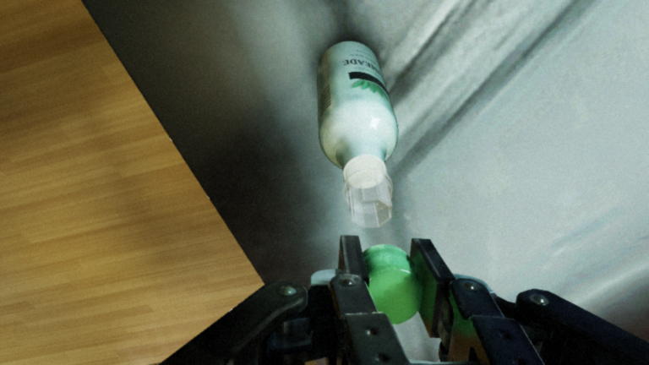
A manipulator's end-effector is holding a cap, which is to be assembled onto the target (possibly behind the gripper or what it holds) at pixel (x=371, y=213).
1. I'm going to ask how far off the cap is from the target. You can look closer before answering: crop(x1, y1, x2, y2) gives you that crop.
crop(260, 140, 460, 340)
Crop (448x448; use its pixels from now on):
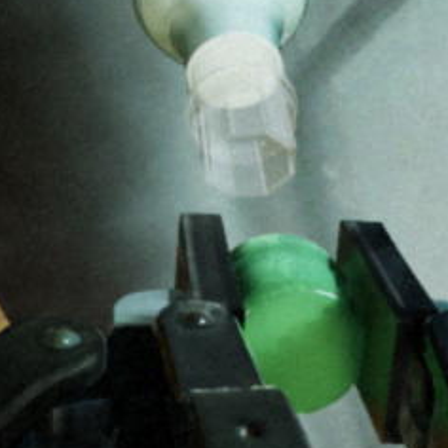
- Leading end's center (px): [274, 296]
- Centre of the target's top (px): [249, 164]
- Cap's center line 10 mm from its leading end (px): [284, 323]
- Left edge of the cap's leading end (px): [206, 308]
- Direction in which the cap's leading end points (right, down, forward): [-0.04, -0.27, 0.96]
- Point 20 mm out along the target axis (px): [261, 236]
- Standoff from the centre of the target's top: 34 mm
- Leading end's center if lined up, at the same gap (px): [271, 295]
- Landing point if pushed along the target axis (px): [252, 165]
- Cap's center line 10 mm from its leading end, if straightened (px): [282, 342]
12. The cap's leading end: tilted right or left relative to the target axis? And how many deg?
5° left
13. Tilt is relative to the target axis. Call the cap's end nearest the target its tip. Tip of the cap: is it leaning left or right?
Left.
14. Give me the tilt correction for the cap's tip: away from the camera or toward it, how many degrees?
Toward the camera, 24°
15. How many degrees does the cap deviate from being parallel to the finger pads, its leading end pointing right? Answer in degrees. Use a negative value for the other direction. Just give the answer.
-1
